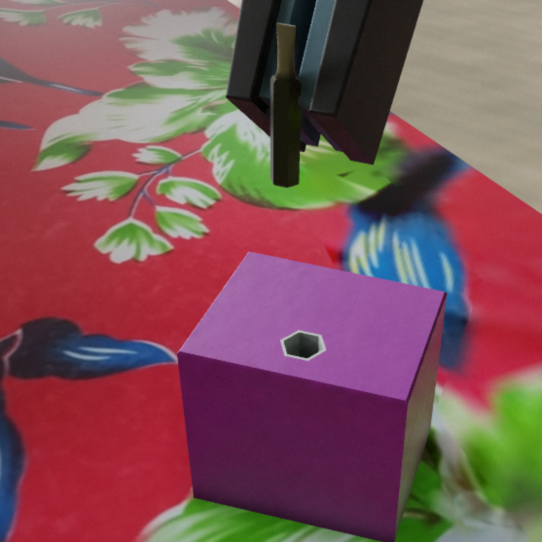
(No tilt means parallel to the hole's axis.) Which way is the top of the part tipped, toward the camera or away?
away

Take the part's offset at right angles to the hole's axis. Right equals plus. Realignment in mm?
2.8 mm
